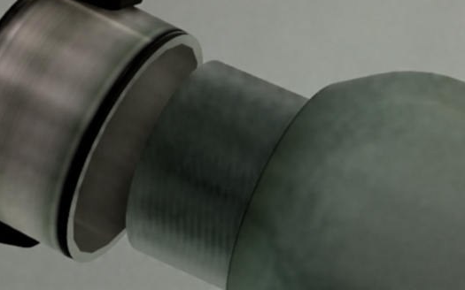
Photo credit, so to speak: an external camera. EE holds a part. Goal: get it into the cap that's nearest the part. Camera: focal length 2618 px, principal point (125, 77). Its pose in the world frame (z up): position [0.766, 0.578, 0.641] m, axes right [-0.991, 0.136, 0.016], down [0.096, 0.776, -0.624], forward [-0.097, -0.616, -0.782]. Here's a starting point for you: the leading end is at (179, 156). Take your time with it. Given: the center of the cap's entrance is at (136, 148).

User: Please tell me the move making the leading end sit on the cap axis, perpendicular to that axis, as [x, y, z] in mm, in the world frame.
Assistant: [3.6, 4.2, 3.6]

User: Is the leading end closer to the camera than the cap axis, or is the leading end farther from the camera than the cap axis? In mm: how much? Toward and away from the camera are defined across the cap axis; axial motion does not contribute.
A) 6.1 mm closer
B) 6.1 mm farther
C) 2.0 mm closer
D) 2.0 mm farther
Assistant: B

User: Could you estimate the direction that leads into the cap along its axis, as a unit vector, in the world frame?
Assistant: [0.76, -0.65, 0.00]

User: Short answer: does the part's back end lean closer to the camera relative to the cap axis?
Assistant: Yes

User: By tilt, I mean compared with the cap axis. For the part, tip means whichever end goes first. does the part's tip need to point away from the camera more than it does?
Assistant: no

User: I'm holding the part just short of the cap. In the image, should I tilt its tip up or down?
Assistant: Up

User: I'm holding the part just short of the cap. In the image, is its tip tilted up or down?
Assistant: Down

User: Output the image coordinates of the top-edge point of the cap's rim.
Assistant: (190, 44)

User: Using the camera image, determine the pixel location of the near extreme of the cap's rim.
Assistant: (102, 131)

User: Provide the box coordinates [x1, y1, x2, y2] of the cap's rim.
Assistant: [73, 44, 197, 252]

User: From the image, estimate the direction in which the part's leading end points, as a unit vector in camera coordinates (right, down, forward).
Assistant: [-0.85, -0.37, 0.37]

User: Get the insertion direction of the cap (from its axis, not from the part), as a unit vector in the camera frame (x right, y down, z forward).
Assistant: [-0.84, -0.43, 0.32]

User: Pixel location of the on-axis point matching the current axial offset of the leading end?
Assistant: (165, 163)

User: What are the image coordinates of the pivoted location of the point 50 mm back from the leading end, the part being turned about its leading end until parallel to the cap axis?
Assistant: (395, 267)

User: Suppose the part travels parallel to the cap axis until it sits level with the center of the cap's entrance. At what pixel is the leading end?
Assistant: (150, 141)
